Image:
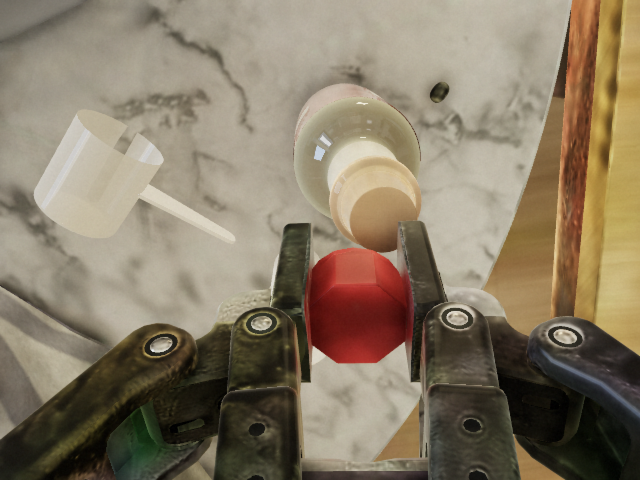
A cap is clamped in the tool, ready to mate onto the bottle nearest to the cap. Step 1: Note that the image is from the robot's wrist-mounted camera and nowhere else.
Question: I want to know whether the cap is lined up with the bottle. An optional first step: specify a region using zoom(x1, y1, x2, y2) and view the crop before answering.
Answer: zoom(210, 100, 490, 380)
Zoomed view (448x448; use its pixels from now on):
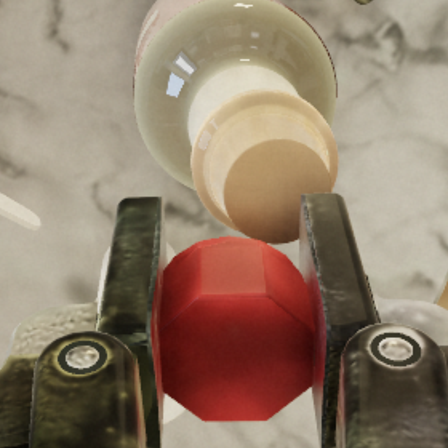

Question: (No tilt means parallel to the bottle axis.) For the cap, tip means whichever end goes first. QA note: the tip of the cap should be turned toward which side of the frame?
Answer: Left

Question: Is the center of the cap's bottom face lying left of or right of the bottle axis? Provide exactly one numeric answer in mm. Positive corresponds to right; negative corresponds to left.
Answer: -12.2

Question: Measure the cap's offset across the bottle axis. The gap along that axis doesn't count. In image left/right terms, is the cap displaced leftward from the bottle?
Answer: Yes

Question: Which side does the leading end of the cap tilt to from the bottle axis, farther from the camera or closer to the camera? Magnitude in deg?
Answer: 12.3° closer

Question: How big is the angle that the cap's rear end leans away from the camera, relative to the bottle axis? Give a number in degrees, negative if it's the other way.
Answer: +12.3

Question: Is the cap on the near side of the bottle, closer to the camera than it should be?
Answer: No

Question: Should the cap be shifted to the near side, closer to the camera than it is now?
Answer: Yes

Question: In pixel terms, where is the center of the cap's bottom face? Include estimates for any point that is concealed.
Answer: (230, 301)

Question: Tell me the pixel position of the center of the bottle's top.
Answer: (277, 192)

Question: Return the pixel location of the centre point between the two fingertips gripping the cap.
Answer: (229, 244)

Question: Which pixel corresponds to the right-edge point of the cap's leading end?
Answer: (306, 283)

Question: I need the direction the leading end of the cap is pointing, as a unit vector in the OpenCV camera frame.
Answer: [0.01, -0.51, 0.86]

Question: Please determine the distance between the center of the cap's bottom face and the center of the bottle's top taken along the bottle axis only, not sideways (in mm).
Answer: 9.8

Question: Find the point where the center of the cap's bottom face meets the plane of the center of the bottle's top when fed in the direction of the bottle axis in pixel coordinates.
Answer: (226, 279)

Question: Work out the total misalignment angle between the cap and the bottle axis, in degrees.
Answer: 13.8
